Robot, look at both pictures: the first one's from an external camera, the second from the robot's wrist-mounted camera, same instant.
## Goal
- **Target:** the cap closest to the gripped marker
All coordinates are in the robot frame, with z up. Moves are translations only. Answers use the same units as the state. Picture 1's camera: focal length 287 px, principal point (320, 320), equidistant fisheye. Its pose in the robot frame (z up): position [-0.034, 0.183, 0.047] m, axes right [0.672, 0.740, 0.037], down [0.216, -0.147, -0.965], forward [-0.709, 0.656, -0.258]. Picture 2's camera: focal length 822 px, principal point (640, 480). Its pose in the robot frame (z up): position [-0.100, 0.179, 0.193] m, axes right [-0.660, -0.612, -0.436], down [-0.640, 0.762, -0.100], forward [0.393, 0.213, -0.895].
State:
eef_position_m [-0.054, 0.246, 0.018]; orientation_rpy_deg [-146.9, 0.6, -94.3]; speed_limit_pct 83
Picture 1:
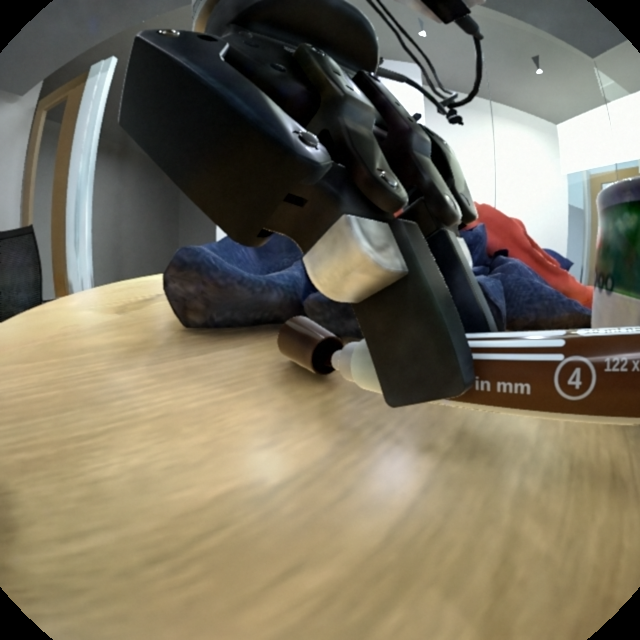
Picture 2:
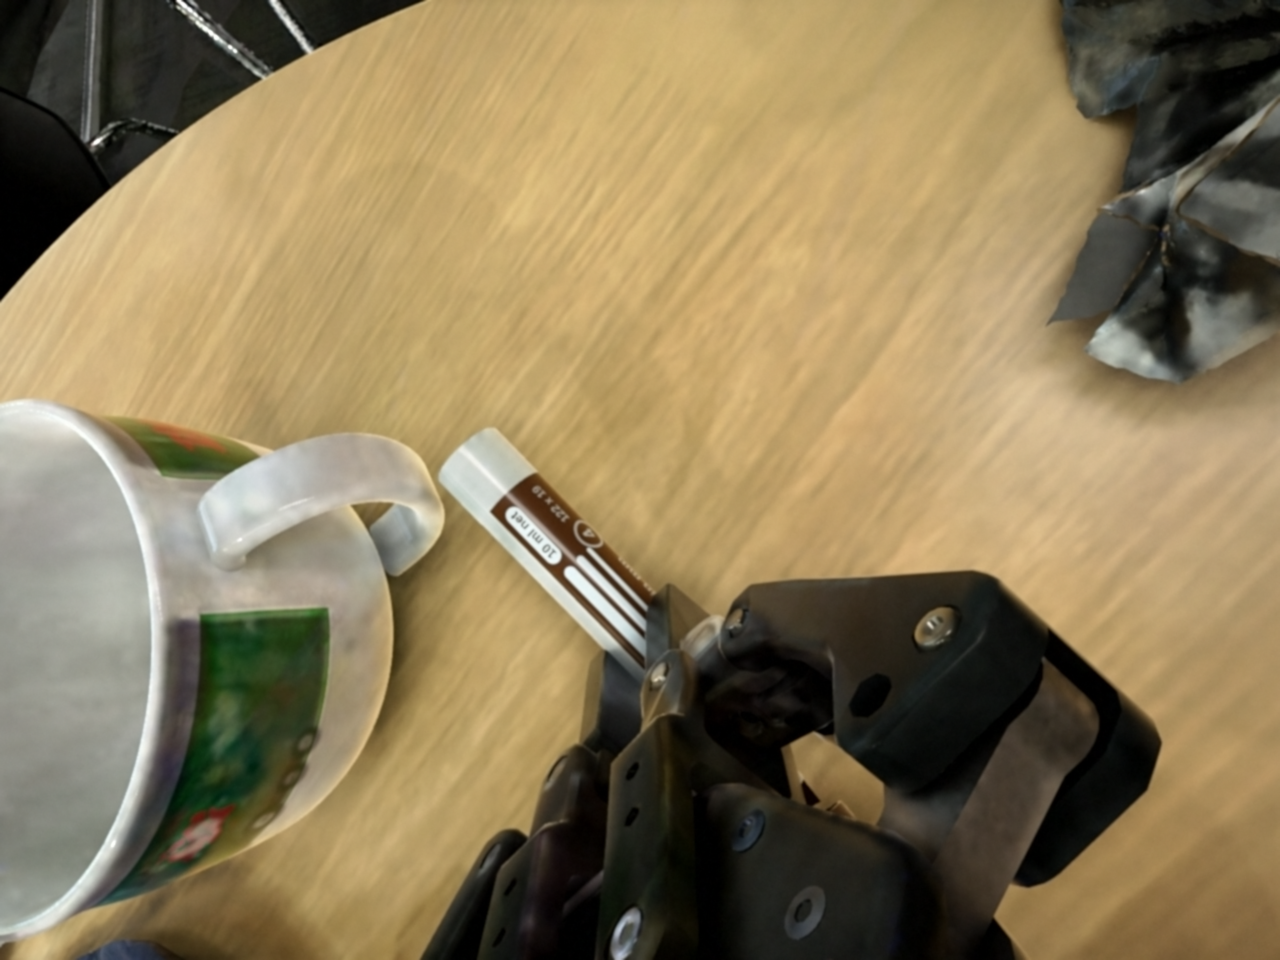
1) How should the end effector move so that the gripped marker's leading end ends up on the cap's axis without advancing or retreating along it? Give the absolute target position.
[-0.054, 0.248, 0.019]
